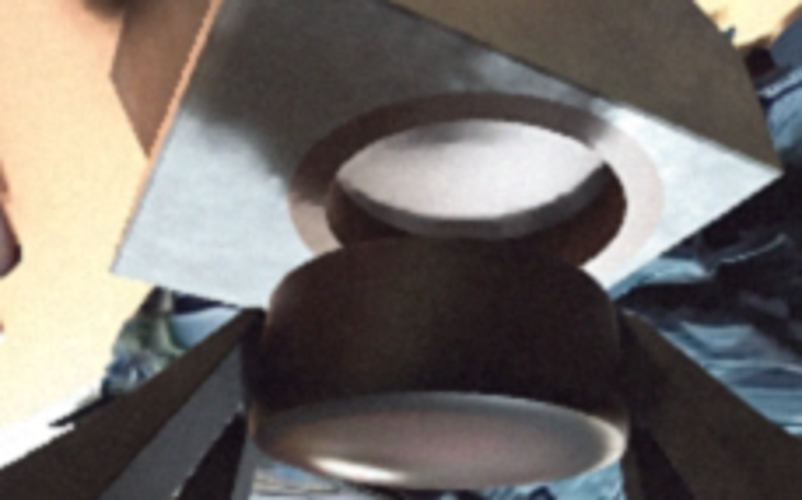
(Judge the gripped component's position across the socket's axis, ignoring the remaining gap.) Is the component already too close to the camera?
Yes
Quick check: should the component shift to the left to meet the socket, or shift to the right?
It should shift to the right.
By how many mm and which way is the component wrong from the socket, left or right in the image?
5.6 mm left
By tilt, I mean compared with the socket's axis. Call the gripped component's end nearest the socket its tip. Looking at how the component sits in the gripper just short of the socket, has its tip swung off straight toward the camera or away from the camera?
Its tip has swung 3° toward the camera.
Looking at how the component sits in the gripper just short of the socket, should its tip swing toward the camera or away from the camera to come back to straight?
Its tip should swing 3° away from the camera.
